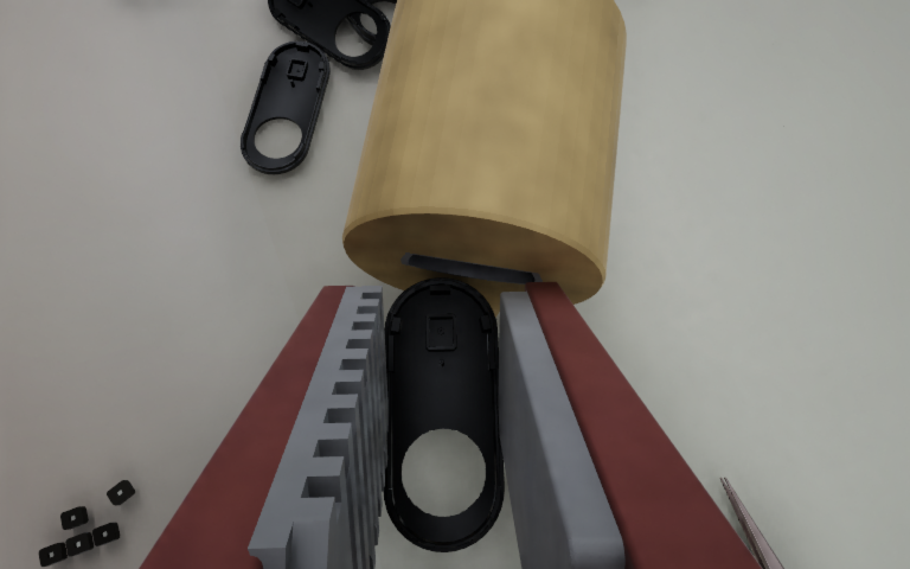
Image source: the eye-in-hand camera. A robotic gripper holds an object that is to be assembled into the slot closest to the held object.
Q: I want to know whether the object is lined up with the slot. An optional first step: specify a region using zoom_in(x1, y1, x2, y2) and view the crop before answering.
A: zoom_in(250, 119, 700, 569)
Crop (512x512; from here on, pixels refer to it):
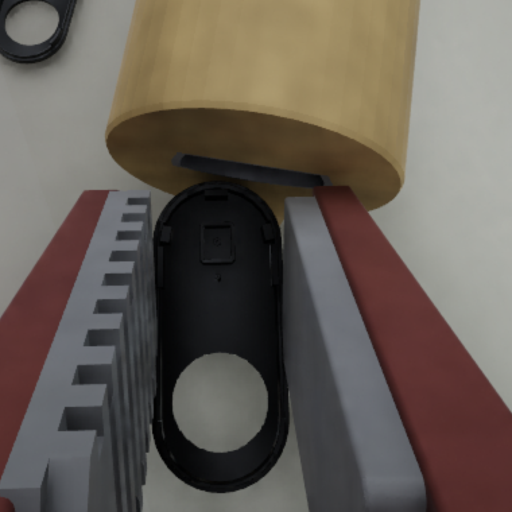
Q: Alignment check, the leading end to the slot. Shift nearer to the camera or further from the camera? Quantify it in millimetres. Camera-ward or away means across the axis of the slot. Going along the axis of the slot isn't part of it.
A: Nearer, 4 mm
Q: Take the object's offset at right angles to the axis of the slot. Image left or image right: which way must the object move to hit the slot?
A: Image right
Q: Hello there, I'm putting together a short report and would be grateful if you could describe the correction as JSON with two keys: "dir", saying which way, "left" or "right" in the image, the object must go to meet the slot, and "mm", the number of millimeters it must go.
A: {"dir": "right", "mm": 4}
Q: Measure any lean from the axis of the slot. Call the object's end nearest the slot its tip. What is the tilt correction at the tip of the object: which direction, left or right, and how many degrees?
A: Right, 10°
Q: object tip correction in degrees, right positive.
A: 10
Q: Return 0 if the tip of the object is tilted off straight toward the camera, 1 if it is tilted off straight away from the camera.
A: 0
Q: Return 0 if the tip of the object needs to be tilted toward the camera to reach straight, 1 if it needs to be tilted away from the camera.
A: 1
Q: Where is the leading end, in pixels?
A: (216, 180)
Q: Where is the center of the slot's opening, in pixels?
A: (251, 172)
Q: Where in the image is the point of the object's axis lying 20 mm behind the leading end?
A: (219, 363)
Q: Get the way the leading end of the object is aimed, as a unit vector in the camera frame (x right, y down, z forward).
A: [-0.02, -0.97, 0.26]
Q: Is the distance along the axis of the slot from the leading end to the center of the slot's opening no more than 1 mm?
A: Yes
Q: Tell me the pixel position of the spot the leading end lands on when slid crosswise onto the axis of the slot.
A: (251, 174)
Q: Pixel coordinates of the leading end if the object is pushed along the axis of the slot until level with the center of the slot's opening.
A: (216, 178)
